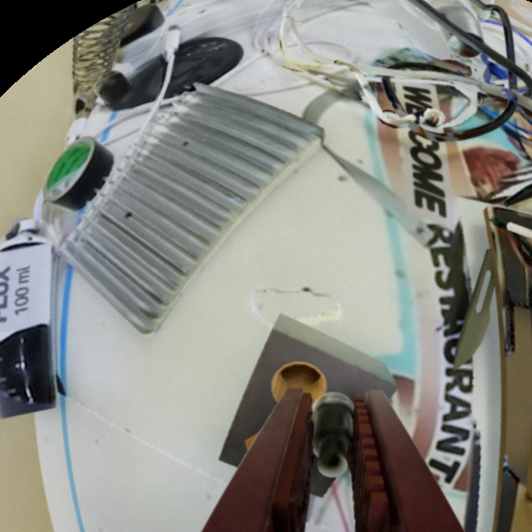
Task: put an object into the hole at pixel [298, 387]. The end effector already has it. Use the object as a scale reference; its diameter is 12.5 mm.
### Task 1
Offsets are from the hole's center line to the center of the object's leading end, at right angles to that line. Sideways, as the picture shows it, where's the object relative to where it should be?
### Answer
Too far right
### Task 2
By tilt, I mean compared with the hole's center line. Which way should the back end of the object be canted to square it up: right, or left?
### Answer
It should be canted right.
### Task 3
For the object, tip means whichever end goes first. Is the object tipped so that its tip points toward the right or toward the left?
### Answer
Its tip points toward the right.
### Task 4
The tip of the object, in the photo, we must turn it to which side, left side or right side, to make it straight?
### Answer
left
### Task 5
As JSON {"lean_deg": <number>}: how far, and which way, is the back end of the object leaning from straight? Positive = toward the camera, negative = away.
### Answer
{"lean_deg": 3}
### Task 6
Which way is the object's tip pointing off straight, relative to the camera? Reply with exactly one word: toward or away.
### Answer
away
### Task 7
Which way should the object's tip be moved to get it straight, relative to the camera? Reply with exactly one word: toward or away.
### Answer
toward
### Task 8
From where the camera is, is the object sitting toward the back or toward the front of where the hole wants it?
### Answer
back
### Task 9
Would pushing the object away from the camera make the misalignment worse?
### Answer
Yes
